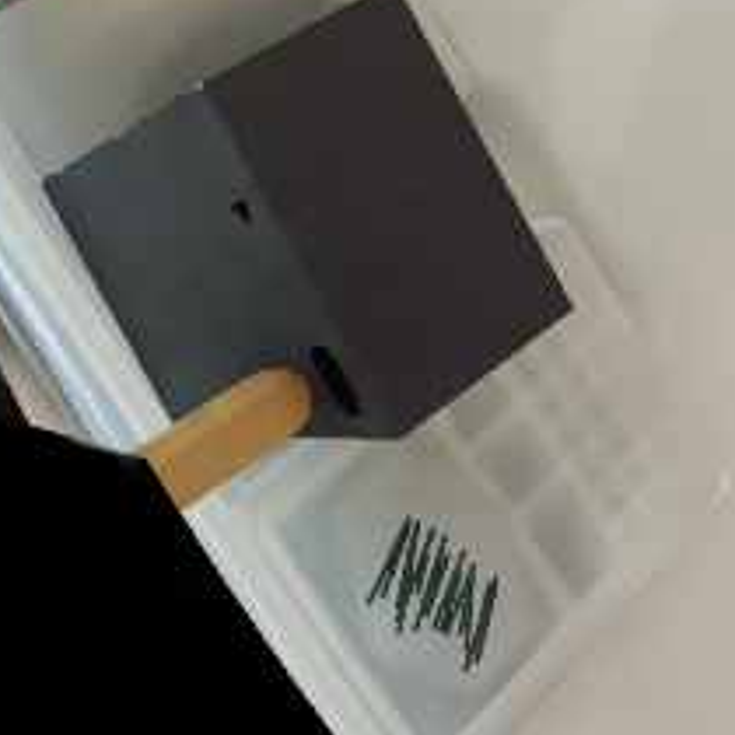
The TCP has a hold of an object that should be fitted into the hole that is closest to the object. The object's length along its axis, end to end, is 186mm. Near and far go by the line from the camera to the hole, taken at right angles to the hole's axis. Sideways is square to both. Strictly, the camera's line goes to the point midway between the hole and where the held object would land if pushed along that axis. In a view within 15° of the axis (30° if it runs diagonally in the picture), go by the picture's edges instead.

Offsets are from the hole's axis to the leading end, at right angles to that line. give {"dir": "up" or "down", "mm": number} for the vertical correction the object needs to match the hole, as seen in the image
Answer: {"dir": "down", "mm": 2}
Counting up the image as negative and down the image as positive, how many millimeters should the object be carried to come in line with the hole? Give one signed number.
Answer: +2 mm
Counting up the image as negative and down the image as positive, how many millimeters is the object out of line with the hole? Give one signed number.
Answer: -2 mm
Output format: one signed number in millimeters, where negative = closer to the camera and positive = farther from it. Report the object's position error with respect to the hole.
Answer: 3
